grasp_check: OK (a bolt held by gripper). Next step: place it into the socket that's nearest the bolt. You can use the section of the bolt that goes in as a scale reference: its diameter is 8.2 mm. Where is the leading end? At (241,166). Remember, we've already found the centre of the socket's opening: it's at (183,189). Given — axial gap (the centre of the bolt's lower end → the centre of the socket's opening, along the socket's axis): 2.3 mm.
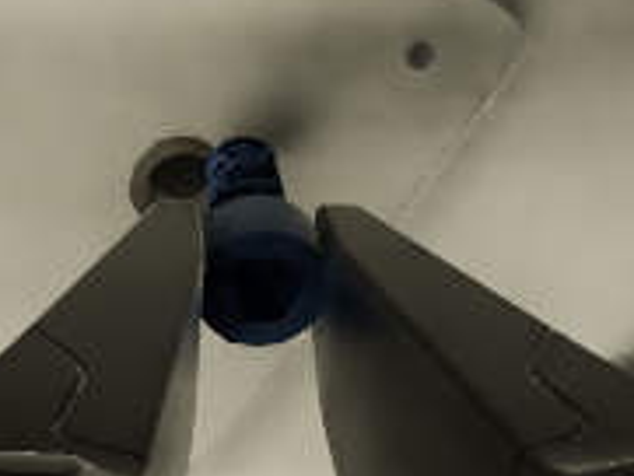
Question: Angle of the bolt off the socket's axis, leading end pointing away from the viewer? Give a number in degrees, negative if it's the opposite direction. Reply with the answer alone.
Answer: -7

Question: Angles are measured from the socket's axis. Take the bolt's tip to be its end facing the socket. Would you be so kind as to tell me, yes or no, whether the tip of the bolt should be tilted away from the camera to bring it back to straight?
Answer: Yes

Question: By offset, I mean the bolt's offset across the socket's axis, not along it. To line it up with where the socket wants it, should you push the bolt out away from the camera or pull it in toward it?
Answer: Push out

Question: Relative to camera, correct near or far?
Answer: Far

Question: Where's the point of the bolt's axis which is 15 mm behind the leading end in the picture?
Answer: (251,226)

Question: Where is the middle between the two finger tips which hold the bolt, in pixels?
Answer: (239,252)

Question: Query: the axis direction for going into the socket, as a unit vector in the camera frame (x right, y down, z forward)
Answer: [-0.04, -0.15, 0.99]

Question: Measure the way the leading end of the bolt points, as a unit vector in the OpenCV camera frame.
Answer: [-0.03, -0.28, 0.96]

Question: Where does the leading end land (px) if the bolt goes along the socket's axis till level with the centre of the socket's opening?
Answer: (239,160)
